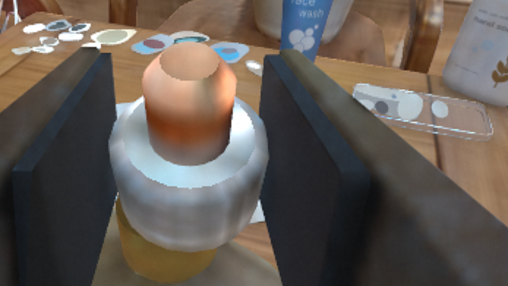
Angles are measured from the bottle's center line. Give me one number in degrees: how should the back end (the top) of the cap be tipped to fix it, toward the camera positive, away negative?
-13°
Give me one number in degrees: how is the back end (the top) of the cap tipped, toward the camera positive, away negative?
+13°
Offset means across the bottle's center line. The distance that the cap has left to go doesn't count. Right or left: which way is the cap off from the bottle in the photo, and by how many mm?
Right, 5.0 mm
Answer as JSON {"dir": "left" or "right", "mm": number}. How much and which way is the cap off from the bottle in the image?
{"dir": "right", "mm": 5.0}
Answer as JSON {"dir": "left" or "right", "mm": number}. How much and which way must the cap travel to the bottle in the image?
{"dir": "left", "mm": 5.0}
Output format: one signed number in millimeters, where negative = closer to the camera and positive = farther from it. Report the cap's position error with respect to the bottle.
-2.3
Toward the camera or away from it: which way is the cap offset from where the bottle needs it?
Toward
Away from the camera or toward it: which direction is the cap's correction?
Away from the camera.
